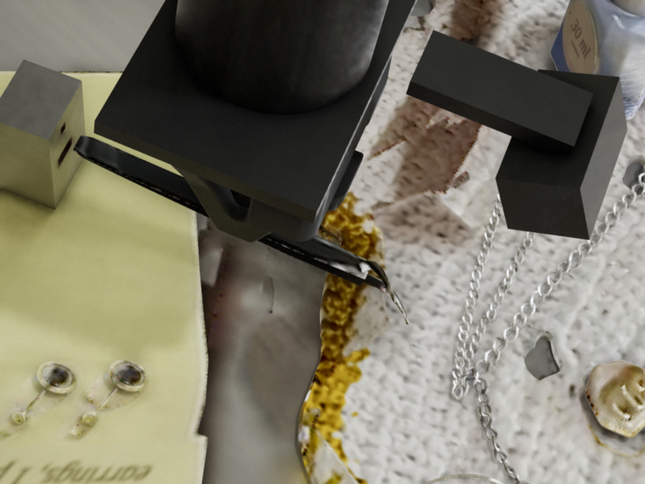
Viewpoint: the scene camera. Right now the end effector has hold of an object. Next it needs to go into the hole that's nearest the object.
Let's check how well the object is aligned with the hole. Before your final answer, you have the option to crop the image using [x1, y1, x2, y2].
[20, 80, 150, 210]
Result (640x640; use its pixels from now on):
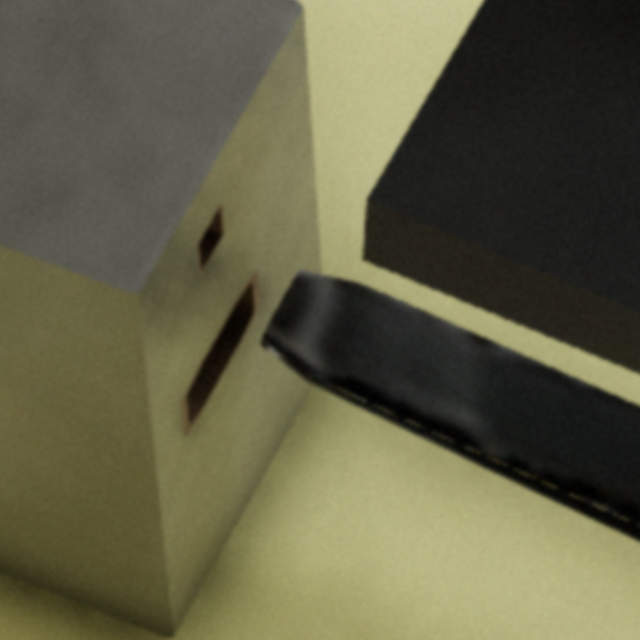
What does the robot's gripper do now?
Tilt the object's rear end 4.4° up in the image and 7.0° toward the camera, pivoting on its leading end. Shift the object 4.4 mm down in the image and 1.2 mm away from the camera. Then push it straight in.
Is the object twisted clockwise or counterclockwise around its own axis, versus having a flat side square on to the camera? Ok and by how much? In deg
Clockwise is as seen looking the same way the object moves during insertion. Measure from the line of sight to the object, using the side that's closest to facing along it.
Clockwise, 28.7°
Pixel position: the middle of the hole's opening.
[220, 353]
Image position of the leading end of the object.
[279, 307]
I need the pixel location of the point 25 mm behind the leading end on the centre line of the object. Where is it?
[611, 459]
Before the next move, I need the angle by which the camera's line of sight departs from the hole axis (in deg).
74.1°
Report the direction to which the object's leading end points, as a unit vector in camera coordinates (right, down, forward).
[-0.91, -0.42, -0.01]
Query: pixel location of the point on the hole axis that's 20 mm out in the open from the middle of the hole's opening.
[488, 452]
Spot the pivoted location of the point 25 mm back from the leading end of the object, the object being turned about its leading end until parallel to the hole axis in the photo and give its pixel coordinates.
[615, 431]
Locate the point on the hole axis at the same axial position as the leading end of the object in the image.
[262, 368]
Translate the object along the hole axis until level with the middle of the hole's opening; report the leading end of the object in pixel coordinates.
[238, 292]
